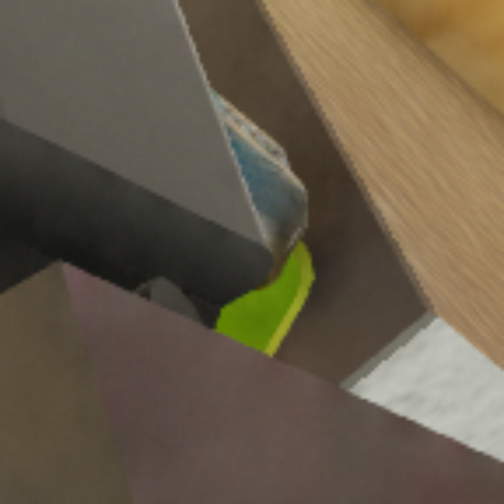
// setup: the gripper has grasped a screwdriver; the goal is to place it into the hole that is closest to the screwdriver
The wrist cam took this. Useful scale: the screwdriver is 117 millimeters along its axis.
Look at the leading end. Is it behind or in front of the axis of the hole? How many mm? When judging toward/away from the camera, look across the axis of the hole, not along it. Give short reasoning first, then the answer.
Leading end at [254, 243], hole at [196, 313]
Gap along the axis ≈ 0.6 mm
Pushed straight in, it lands at [259, 247]
Its miss has a component of 8.5 px toward the viewer
Scale that way ≈ 8.67 px/mm
Offset = 8.5 / 8.67 = 1.0 mm
Answer: 1.0 mm in front

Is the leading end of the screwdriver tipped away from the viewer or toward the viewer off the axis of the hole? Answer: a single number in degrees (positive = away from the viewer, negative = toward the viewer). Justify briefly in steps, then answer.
If it were straight, the screwdriver would be seen about 53° from end-on
It's seen about 49° from end-on
Its tail end leans 53 - 49 = 4° toward the viewer, so its leading end points away from the viewer
Answer: 4
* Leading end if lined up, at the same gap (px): [191, 309]
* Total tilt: 4°
